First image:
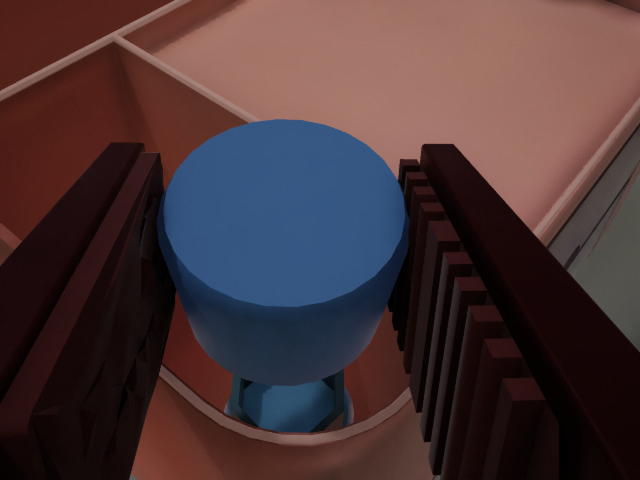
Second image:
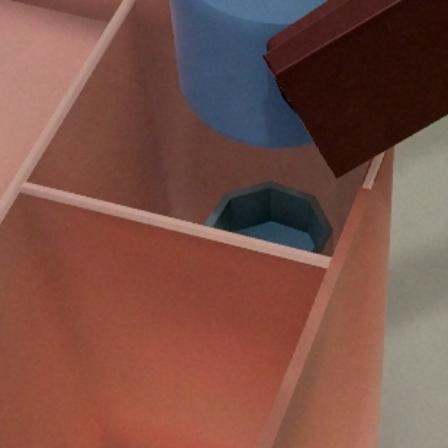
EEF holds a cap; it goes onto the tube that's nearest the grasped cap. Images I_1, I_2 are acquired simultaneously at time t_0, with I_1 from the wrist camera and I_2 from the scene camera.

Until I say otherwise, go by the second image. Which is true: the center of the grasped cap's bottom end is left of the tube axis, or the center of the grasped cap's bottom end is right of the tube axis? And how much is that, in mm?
right, 1.8 mm
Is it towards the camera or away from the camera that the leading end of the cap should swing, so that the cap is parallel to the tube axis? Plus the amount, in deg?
away, 2 degrees
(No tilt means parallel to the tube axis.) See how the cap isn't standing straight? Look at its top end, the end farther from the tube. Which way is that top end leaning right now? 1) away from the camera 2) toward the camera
1
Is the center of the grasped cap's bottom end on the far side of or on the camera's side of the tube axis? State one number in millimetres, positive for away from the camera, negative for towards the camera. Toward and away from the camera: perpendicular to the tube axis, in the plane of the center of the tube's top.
0.5
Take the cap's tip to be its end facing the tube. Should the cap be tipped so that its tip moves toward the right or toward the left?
Its tip should move toward the right.
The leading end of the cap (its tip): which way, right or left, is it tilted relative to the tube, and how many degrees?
Left, 3°
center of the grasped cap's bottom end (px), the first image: (285, 301)
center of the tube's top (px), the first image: (288, 387)
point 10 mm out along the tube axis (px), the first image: (287, 358)
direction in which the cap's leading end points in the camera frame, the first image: [-0.05, 0.59, 0.81]
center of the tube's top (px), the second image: (267, 228)
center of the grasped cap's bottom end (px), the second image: (273, 89)
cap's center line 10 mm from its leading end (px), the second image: (275, 30)
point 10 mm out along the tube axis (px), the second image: (265, 185)
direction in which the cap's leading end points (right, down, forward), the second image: [-0.09, 0.56, 0.82]
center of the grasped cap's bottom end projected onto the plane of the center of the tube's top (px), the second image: (278, 225)
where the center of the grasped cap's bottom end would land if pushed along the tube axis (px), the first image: (287, 397)
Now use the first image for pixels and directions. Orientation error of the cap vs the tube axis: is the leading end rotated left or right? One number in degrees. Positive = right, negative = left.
-1
